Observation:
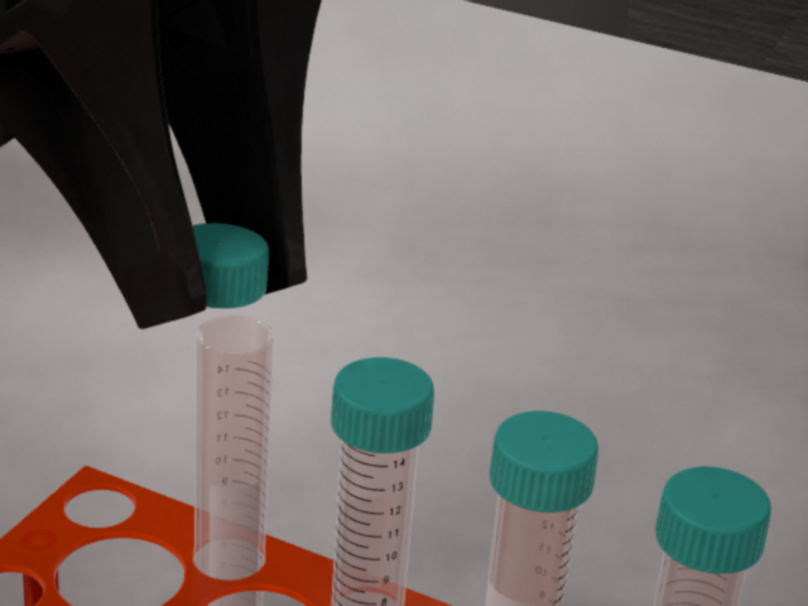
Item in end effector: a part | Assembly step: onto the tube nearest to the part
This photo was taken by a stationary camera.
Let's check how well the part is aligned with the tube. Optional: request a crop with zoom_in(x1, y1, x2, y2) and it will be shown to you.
zoom_in(130, 240, 330, 440)
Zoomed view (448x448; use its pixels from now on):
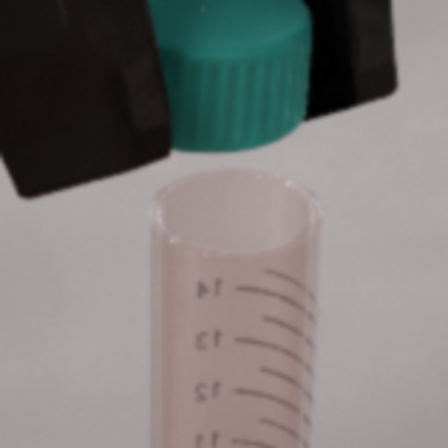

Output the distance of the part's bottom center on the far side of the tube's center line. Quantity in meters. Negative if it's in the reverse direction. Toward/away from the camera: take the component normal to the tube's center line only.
0.008

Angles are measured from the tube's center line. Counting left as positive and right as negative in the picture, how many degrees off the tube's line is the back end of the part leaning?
-3.4°

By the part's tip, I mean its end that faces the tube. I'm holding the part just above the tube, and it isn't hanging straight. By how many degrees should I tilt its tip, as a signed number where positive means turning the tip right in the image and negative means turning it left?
3.4°

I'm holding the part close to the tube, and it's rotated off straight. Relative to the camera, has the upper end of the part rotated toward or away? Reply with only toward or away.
away
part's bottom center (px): (194,103)
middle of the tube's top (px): (236,211)
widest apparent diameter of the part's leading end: 223 px
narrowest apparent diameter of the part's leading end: 98 px
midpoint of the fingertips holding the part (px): (220,149)
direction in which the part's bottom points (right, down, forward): [-0.12, 0.89, 0.45]
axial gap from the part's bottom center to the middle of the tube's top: 0.008 m
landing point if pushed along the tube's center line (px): (193,170)
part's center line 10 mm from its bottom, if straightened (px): (196,14)
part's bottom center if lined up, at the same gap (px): (238,144)
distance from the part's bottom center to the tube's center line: 0.009 m
